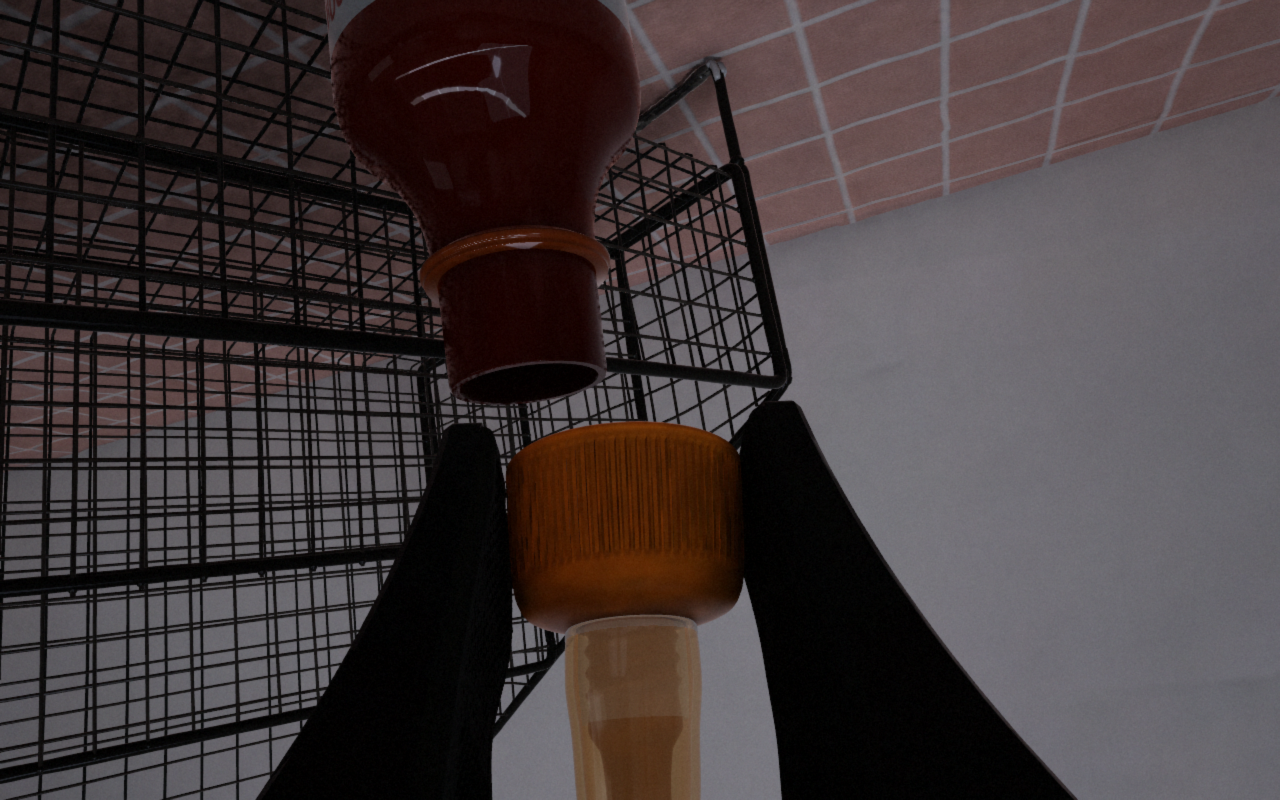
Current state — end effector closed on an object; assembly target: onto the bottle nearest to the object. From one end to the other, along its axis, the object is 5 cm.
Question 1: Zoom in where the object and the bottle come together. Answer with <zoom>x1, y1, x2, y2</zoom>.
<zoom>220, 10, 1010, 800</zoom>
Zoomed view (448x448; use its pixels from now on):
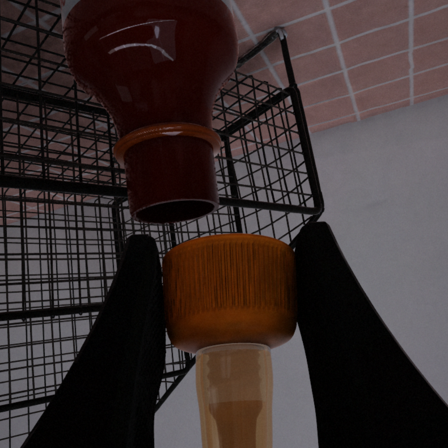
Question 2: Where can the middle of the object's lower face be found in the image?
[228, 259]
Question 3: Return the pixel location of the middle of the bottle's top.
[175, 212]
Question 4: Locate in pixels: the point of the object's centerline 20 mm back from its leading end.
[233, 342]
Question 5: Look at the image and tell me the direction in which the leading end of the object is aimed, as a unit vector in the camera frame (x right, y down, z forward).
[-0.06, -0.90, 0.44]
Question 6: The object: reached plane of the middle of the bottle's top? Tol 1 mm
No
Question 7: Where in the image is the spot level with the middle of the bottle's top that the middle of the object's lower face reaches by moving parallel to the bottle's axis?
[219, 195]
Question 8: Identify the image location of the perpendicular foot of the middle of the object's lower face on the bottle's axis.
[183, 272]
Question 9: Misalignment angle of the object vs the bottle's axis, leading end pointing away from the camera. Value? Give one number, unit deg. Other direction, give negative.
+13
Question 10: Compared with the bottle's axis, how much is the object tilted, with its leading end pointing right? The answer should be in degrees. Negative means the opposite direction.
+6
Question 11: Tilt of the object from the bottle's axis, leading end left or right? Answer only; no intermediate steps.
Right
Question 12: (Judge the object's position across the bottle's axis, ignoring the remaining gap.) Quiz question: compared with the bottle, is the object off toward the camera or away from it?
Toward it
